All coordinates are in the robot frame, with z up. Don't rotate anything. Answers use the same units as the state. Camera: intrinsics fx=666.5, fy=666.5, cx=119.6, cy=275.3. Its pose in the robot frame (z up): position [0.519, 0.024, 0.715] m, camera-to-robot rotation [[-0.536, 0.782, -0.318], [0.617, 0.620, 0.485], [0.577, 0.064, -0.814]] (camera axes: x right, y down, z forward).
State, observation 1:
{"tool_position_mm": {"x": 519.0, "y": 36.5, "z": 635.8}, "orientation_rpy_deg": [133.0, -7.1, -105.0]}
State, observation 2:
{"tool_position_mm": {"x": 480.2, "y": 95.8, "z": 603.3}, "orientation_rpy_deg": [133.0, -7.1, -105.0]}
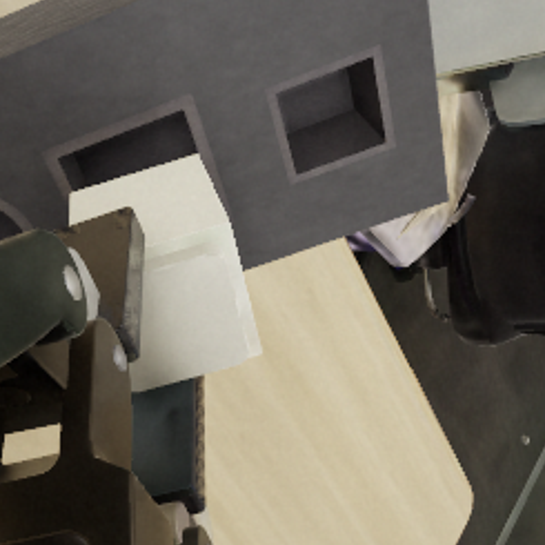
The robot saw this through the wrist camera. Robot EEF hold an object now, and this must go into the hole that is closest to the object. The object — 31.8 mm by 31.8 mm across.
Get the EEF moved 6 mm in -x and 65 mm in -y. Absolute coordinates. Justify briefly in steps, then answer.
Now at {"x": 480.2, "y": 95.8, "z": 603.3}
Move by {"x": -6.0, "y": -65.0, "z": 0.0}
x: 480.2 - 6.0 = 474.2
y: 95.8 - 65.0 = 30.8
z: 603.3 + 0.0 = 603.3
So: {"x": 474.2, "y": 30.8, "z": 603.3}
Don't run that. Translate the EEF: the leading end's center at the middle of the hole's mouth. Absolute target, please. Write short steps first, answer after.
Now at {"x": 480.2, "y": 95.8, "z": 603.3}
Move by {"x": -17.9, "y": 3.2, "z": -22.5}
x: 480.2 - 17.9 = 462.3
y: 95.8 + 3.2 = 99.0
z: 603.3 - 22.5 = 580.8
So: {"x": 462.3, "y": 99.0, "z": 580.8}
